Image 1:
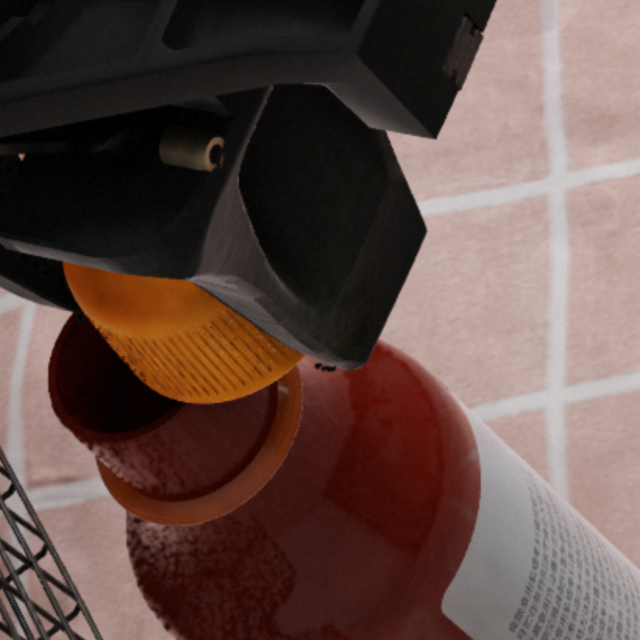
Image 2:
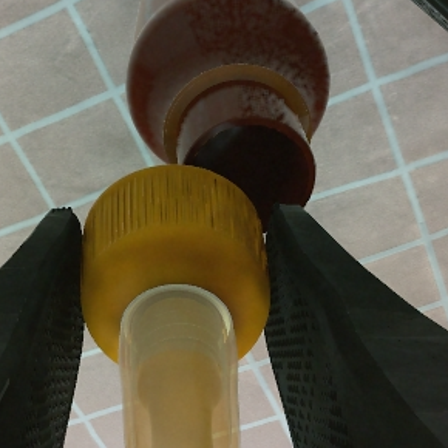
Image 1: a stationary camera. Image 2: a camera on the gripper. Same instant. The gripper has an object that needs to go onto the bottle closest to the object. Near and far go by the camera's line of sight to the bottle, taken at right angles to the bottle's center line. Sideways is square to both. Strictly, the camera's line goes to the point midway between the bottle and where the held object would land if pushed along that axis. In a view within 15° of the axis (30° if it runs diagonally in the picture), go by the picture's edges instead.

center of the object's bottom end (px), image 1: [233, 289]
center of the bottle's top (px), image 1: [129, 357]
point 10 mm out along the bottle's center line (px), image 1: [92, 324]
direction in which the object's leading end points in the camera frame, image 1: [0.43, 0.47, 0.77]
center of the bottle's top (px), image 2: [248, 179]
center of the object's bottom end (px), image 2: [172, 241]
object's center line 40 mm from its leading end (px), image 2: [178, 426]
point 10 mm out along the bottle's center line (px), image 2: [254, 208]
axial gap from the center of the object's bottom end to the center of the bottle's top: 4 mm
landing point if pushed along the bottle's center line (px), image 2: [172, 229]
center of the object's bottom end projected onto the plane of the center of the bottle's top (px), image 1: [247, 302]
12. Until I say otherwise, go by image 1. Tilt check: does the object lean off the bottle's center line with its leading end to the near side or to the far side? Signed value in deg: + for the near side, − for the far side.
1.2
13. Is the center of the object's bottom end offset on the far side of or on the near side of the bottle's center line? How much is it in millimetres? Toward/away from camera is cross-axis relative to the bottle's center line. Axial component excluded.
near side, 8 mm
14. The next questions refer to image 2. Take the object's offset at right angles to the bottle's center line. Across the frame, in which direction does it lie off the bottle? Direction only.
left
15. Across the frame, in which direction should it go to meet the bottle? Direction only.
right
